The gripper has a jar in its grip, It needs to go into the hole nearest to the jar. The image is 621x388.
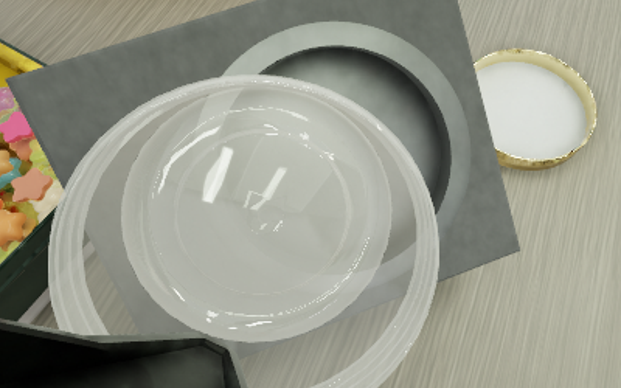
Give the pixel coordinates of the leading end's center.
(265, 213)
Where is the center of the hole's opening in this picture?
(339, 166)
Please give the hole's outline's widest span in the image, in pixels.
235 px
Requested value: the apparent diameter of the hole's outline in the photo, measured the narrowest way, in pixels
228 px
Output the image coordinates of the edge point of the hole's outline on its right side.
(451, 162)
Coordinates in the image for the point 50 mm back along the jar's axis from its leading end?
(262, 267)
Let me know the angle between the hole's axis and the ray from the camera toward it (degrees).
13°
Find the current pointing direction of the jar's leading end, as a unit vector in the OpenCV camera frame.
[-0.22, -0.14, 0.97]
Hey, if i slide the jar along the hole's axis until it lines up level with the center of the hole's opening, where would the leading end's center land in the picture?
(267, 204)
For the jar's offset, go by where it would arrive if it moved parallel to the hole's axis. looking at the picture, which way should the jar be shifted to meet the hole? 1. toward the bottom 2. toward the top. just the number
2
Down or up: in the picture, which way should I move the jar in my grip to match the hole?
up
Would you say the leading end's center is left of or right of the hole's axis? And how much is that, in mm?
left, 25 mm
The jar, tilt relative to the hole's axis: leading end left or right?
left
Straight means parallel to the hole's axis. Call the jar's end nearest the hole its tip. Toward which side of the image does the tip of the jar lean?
Left
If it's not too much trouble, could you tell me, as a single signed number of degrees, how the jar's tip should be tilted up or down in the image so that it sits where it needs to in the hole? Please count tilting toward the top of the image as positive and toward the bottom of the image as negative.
+4°
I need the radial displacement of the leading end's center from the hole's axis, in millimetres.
28 mm
